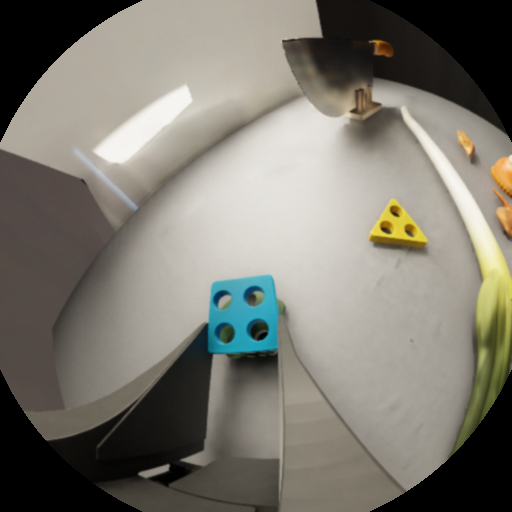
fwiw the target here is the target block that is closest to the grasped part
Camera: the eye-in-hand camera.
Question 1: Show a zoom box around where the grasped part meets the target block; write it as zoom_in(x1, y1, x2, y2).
zoom_in(190, 270, 330, 410)
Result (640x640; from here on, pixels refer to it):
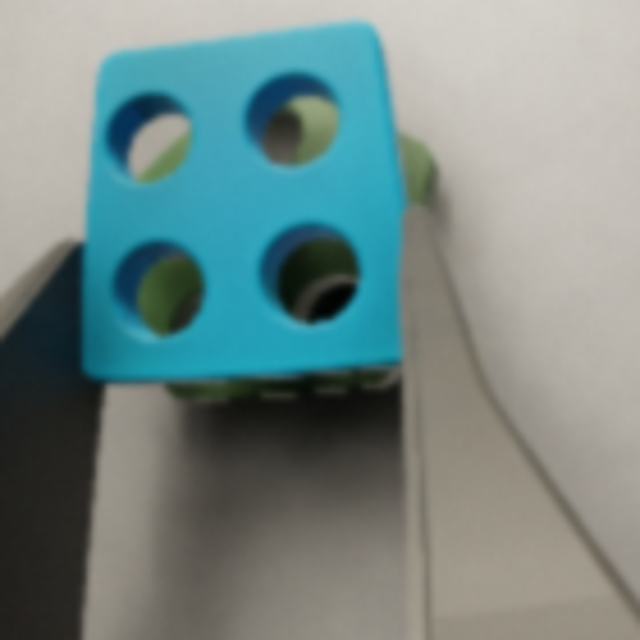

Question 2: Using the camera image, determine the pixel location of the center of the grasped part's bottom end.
x=250, y=211

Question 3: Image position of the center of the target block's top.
x=265, y=239

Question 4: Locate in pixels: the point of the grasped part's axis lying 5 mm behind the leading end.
x=240, y=204

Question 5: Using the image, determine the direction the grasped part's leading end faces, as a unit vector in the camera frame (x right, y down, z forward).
[0.21, 0.48, 0.85]

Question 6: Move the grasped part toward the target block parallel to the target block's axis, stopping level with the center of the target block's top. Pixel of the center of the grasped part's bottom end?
x=276, y=227

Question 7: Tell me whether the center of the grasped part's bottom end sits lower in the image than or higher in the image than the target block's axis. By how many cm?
Higher, 0.17 cm

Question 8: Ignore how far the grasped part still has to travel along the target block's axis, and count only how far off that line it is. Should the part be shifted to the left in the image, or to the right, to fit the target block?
It should be shifted to the left.

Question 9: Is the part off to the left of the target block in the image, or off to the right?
It's off to the right.
